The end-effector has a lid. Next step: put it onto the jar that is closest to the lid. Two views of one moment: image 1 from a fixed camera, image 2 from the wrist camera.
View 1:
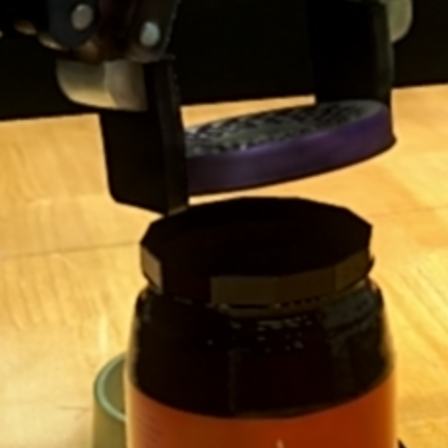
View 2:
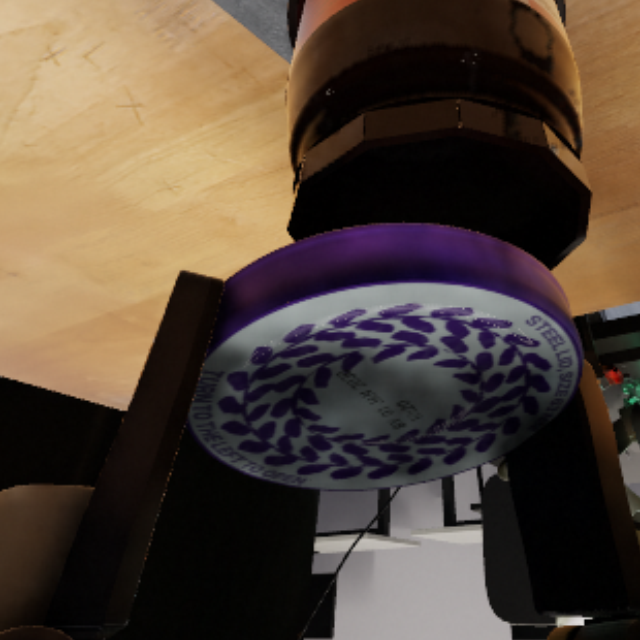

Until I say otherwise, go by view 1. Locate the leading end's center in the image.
[263, 165]

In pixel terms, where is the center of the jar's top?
[257, 233]

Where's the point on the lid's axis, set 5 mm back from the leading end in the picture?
[259, 145]

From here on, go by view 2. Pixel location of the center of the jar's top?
[439, 235]

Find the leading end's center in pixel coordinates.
[386, 357]

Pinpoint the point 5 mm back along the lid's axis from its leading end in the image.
[388, 384]

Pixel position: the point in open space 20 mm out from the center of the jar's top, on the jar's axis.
[445, 332]

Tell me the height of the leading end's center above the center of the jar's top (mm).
22.1 mm

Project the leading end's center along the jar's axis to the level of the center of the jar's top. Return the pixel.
[388, 250]

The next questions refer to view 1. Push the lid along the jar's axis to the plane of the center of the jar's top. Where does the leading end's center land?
[265, 249]

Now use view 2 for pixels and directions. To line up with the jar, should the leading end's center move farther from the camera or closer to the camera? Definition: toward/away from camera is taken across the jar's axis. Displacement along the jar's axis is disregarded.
Closer

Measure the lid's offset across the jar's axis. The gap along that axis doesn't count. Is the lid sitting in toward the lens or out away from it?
out

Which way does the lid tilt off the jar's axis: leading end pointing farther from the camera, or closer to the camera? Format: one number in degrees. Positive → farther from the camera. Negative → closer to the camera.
+11

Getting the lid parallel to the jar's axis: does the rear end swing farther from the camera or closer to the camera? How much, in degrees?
Farther, 11 degrees

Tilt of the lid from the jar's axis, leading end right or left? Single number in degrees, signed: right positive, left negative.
-6

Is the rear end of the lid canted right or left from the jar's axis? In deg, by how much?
Right, 6 degrees

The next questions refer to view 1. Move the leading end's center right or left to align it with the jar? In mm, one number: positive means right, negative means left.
-2.0

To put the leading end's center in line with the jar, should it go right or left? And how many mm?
Left, 2.0 mm
